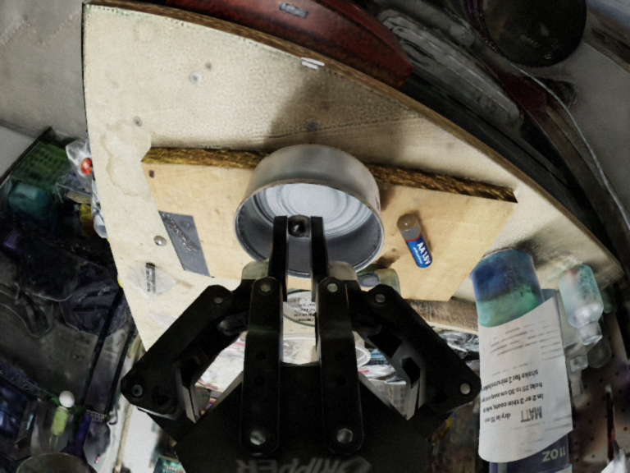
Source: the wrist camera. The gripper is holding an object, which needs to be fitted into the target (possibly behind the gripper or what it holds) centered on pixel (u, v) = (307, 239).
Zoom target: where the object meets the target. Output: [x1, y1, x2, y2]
[190, 10, 500, 320]
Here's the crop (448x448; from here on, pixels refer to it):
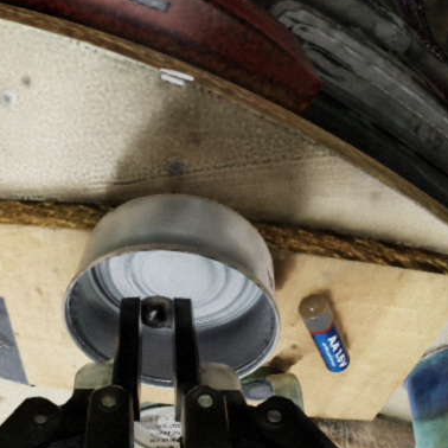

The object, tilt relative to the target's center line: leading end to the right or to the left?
left

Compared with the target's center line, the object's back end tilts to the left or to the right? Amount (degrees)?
right, 6°

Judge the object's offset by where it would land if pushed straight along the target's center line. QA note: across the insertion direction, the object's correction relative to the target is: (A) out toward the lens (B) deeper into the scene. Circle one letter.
B

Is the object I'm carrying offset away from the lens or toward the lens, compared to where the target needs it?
It's offset toward the lens.

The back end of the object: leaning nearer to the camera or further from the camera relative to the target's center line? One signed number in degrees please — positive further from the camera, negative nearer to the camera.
-2
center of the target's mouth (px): (169, 331)
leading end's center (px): (157, 309)
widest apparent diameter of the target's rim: 213 px
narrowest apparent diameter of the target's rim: 133 px
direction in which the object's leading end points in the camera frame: [-0.03, -0.77, 0.64]
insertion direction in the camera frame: [0.09, -0.78, 0.62]
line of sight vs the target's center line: 53°
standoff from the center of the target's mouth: 5 mm
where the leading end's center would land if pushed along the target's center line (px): (158, 298)
